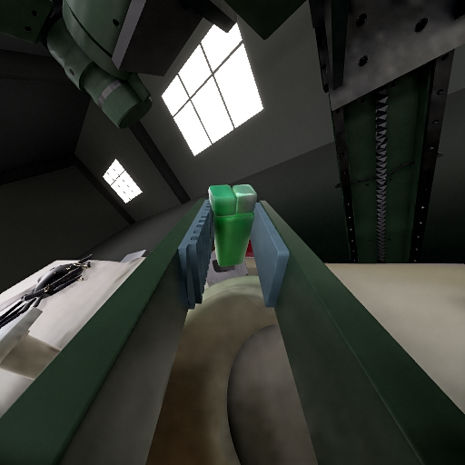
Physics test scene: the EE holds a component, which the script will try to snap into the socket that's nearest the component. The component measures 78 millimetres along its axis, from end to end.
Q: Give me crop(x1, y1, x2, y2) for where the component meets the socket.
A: crop(160, 190, 280, 310)
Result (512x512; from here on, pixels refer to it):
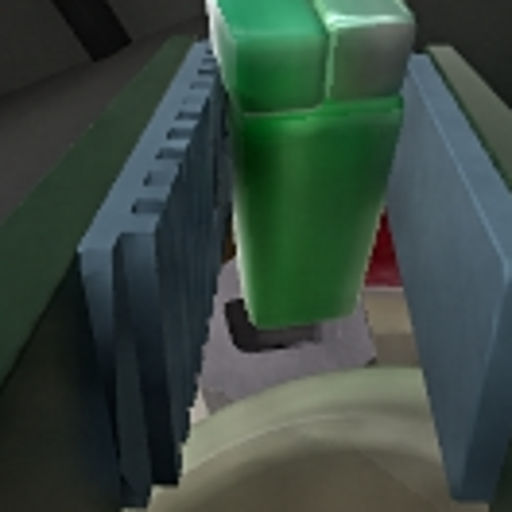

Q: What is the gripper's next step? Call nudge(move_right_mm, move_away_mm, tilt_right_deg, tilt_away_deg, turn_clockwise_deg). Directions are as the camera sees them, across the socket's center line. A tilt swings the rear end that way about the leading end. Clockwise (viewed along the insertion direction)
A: nudge(-3.5, 2.5, -1, 0, 0)
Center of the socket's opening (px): [281, 320]
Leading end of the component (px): [298, 305]
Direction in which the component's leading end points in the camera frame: [-0.06, 0.56, 0.83]
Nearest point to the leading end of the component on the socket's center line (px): [281, 293]
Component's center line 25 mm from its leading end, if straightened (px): [302, 248]
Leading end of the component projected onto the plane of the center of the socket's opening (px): [296, 331]
